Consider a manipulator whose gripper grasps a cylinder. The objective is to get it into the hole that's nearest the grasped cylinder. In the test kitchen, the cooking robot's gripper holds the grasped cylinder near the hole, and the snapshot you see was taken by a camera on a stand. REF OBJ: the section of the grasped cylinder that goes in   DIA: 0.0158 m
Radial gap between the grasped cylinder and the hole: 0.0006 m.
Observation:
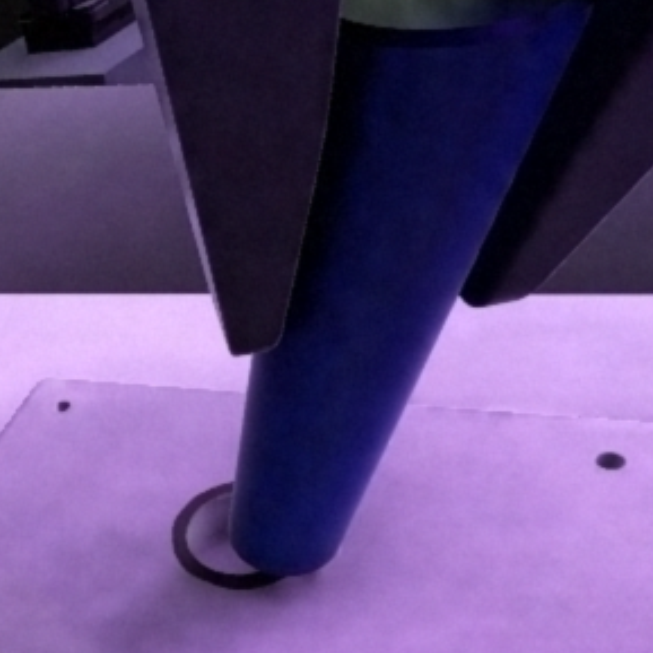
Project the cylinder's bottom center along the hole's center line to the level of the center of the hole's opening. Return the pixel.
[281, 547]
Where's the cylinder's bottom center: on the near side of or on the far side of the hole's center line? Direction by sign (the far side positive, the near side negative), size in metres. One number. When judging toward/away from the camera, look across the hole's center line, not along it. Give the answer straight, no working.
-0.0034
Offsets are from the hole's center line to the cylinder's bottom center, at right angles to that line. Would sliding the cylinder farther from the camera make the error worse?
No
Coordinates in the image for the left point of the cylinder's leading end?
[227, 528]
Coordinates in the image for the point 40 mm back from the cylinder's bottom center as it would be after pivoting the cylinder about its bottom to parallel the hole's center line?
[321, 174]
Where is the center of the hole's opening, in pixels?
[241, 530]
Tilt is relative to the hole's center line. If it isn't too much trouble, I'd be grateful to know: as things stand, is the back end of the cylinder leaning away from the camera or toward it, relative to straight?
Toward
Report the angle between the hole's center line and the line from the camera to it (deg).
42°
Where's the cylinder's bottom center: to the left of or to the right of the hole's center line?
Right
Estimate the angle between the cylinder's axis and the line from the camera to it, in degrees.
39°
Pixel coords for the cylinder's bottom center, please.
[283, 532]
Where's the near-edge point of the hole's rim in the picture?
[238, 574]
